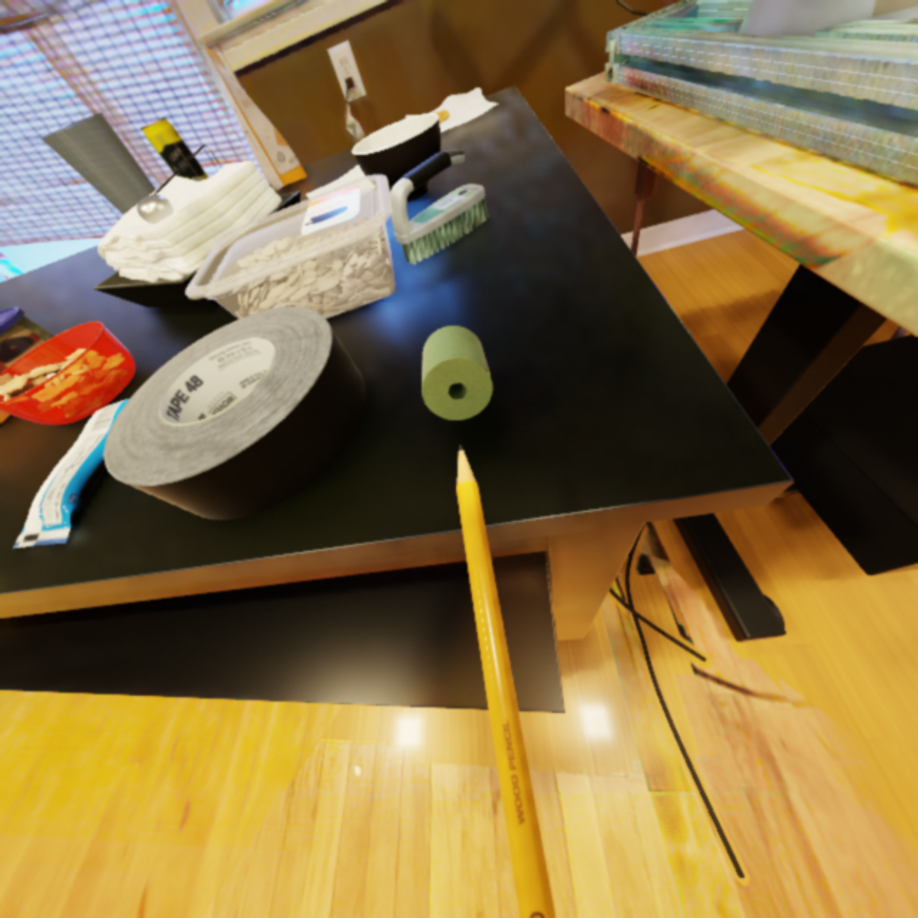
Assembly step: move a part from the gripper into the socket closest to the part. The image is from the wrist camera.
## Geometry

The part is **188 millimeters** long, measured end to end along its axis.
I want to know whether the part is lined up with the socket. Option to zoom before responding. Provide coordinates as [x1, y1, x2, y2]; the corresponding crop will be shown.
[350, 340, 560, 550]
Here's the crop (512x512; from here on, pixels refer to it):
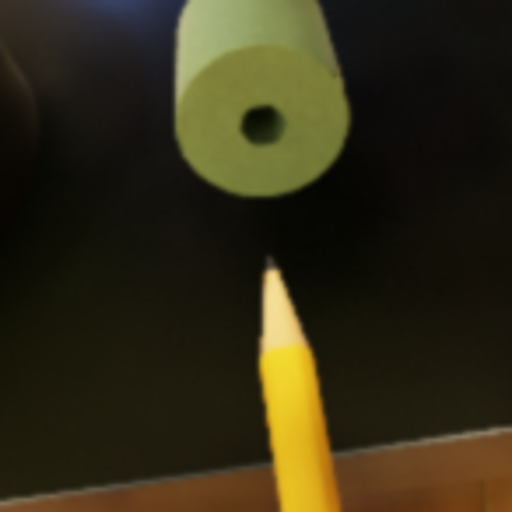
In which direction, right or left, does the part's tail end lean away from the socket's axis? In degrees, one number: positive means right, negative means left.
2
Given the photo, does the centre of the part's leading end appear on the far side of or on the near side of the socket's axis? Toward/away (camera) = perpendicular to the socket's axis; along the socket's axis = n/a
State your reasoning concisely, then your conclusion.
Leading end at [269, 256], socket at [263, 125]
Gap along the axis ≈ 45.6 mm
Pushed straight in, it lands at [252, 110]
Its miss has a component of 16.6 px to the near side
Scale that way ≈ 4.43 px/mm
Offset = 16.6 / 4.43 = 3.7 mm
=> Near side
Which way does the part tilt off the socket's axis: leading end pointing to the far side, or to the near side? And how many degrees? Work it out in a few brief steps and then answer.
If it were straight, the part would be seen about 40° from end-on
It's seen about 60° from end-on
Its tail end leans 60 - 40 = 20° to the far side, so its leading end points to the near side
=> Near side, 20 degrees
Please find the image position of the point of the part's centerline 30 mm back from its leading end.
[299, 441]
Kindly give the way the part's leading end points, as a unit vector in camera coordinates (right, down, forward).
[-0.14, -0.88, 0.46]
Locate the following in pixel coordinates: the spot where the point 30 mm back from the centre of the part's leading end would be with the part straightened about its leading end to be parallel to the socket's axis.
[286, 405]
